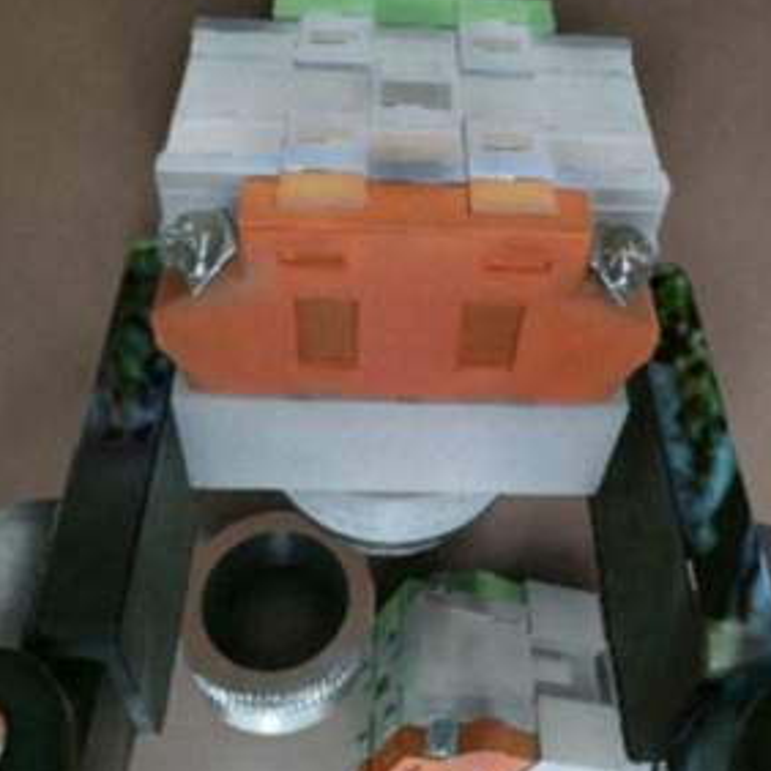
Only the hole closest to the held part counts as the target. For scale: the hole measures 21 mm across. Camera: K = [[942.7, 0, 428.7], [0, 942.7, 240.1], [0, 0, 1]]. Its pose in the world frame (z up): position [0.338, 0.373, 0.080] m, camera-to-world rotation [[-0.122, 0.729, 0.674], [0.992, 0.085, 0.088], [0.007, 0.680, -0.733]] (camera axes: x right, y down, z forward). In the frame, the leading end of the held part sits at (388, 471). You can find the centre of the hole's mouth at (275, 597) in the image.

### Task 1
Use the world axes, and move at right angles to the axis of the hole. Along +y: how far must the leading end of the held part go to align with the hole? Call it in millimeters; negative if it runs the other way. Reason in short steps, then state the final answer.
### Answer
Move right ≈ -14.7 mm, along [-0.06, 0.99, -0.09]
Move to the far side ≈ 4.2 mm, along [0.00, -0.09, -1.00]
y: -14.7 × 0.99 + 4.2 × -0.09 = -14.9 mm
Answer: -14.9
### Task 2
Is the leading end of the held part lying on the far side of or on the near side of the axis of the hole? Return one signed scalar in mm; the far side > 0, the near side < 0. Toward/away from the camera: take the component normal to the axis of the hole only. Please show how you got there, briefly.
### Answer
Leading end at (388, 471), hole at (275, 597)
Gap along the axis ≈ 37.5 mm
Pushed straight in, it lands at (379, 619)
Its miss has a component of 28.5 px to the near side
Scale that way ≈ 6.7 px/mm
Offset = 28.5 / 6.7 = 4.3 mm
Answer: -4.3
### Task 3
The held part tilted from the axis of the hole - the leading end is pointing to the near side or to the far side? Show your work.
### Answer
Leading end at (388, 471)
50 mm back along its center line: (412, 144)
If it were straight, that would be at (411, 119)
The difference has a component of 24.2 px to the near side
At about 7.62 px/mm, that's 24.2 / 7.62 = 3.2 mm
Its back end leans asin(3.2 / 50) = 4° that way, so its leading end points to the far side
Answer: far side
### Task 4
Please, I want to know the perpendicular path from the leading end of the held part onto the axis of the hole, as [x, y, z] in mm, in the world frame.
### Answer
[0.9, -15.0, -2.9]
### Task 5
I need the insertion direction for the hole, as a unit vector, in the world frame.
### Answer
[1.00, 0.06, 0.00]
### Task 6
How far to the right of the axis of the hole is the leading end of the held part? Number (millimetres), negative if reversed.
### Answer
+14.7
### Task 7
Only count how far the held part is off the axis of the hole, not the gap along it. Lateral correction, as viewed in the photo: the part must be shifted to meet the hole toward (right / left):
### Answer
Left
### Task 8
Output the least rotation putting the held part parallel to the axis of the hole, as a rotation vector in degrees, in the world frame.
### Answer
[0, -4, 0]
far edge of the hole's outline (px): (277, 530)
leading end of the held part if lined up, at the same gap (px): (261, 446)
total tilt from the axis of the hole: 4 degrees
